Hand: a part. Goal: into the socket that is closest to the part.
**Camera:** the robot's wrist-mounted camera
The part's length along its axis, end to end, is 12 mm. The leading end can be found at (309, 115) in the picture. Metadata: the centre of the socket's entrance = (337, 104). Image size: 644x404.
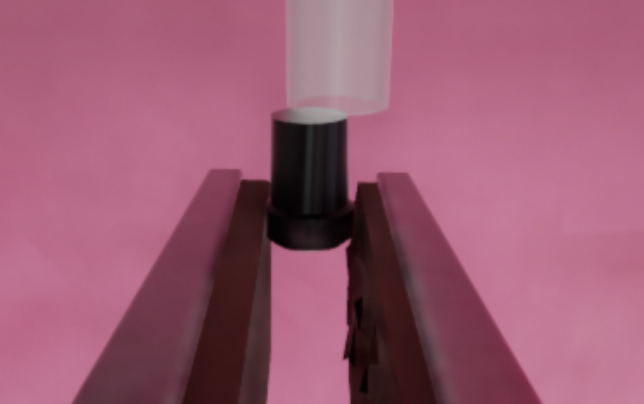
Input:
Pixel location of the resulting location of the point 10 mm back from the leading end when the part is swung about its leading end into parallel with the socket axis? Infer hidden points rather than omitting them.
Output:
(308, 219)

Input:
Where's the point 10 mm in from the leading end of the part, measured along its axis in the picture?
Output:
(309, 219)

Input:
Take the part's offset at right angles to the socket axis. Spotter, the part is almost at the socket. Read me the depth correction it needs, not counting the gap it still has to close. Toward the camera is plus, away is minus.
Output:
-2.9 mm

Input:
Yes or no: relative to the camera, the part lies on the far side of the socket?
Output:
No

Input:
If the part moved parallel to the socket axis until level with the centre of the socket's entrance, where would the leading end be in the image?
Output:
(309, 110)

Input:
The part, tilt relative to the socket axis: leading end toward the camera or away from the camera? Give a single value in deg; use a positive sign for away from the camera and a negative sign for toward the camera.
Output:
0

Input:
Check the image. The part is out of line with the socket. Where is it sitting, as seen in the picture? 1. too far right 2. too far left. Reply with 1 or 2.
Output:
2

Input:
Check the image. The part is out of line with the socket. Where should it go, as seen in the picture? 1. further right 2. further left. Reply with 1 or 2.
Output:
1

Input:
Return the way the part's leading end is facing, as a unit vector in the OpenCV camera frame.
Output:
[0.01, -0.93, -0.37]

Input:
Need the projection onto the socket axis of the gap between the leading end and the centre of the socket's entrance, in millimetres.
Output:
0.4 mm

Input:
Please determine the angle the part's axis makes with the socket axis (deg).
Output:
0 deg
